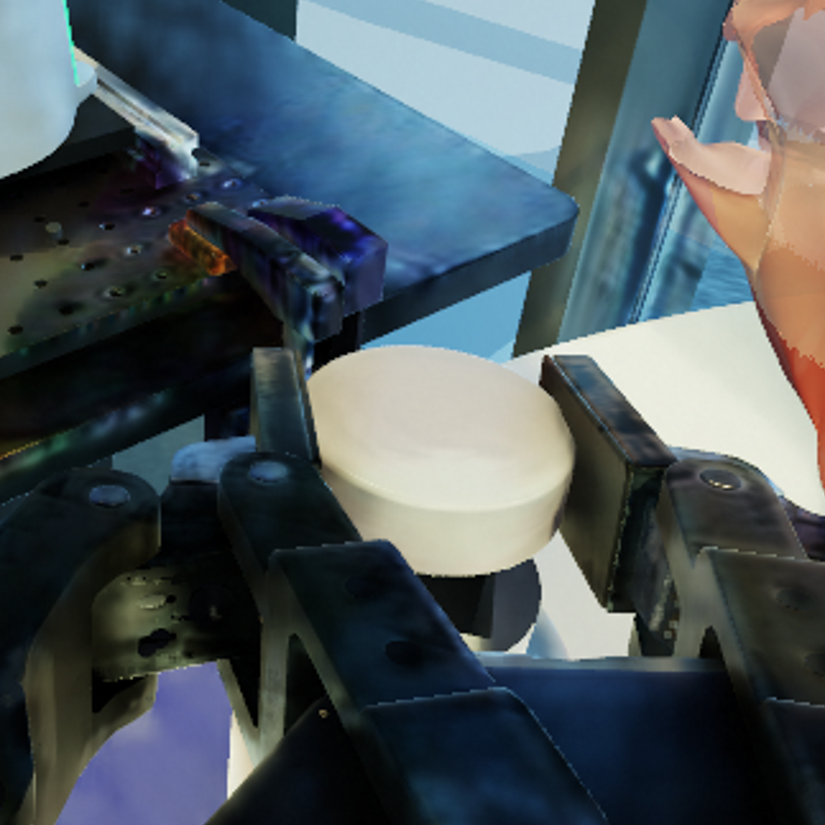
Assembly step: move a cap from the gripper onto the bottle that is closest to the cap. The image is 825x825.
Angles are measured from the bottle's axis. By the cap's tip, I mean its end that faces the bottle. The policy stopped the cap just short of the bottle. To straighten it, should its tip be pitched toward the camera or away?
Its tip should be pitched away from the camera.
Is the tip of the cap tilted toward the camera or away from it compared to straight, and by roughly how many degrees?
Toward the camera, 6°
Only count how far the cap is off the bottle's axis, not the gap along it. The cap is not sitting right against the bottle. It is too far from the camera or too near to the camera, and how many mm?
Too far from the camera, by 3.8 mm.
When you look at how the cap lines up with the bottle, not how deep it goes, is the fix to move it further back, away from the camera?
No
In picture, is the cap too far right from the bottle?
No
